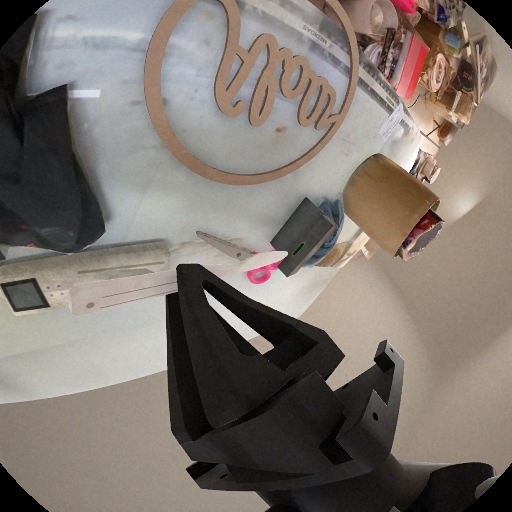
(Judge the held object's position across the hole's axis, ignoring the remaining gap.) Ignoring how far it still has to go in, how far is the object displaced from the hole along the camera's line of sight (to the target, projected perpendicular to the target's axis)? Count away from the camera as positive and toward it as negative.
+10.0 mm
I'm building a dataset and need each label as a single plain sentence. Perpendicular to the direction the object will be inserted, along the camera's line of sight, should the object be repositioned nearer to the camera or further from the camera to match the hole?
It should be repositioned nearer to the camera.
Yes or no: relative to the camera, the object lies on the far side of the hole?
Yes
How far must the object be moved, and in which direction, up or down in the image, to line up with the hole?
3.2 mm up
